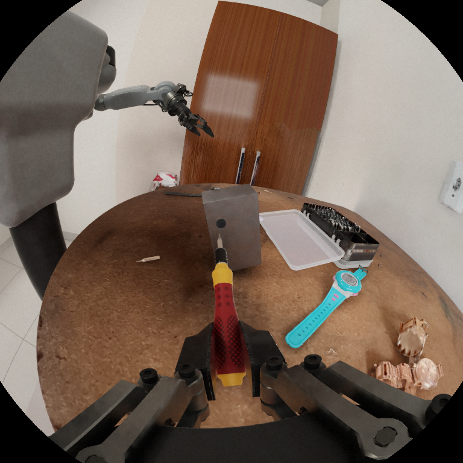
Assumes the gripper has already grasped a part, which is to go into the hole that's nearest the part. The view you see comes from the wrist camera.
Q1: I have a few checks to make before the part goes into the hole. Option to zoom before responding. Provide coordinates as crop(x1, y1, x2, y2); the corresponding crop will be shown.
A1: crop(160, 180, 260, 280)
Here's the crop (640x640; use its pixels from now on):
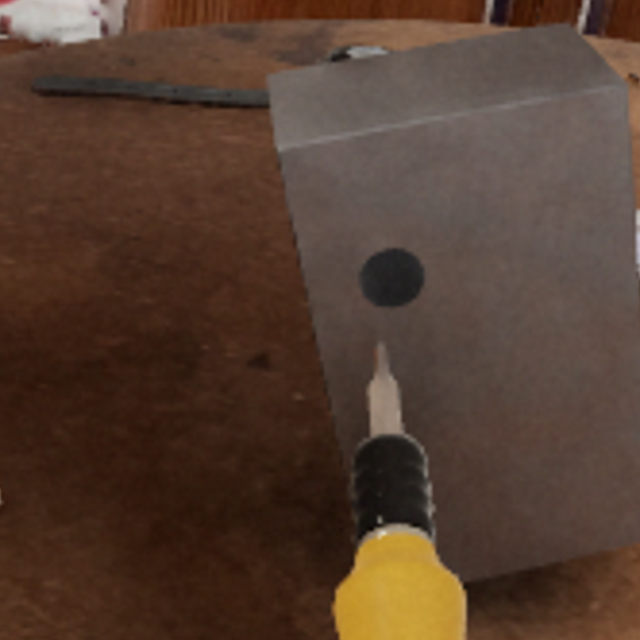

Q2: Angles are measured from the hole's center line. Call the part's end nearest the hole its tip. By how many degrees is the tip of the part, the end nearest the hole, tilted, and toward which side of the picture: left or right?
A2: 8° to the right

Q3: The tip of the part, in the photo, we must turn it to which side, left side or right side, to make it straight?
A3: left

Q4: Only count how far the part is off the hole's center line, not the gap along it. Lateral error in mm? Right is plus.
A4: -4.2 mm

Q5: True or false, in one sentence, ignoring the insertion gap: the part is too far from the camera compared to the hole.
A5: True, it is too far from the camera.

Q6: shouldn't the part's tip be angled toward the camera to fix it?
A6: no

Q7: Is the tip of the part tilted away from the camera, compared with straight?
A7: No

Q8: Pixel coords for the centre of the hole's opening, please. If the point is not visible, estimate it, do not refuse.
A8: (392, 278)

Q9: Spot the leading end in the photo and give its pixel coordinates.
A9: (380, 343)

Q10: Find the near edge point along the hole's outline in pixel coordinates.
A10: (384, 249)

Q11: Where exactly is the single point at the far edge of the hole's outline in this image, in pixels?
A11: (399, 306)

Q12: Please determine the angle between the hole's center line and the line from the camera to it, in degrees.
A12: 28

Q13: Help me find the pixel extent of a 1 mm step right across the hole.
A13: 6.7

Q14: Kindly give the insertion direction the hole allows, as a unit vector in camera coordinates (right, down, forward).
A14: [-0.18, -0.49, 0.85]

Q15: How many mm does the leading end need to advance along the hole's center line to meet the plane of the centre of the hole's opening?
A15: 12.3 mm

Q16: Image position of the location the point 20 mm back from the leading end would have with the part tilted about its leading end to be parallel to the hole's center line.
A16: (400, 421)

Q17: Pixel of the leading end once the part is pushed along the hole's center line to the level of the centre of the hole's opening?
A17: (370, 302)

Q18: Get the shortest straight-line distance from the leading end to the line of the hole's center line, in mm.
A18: 5.0

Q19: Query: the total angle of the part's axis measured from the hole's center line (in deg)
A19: 16
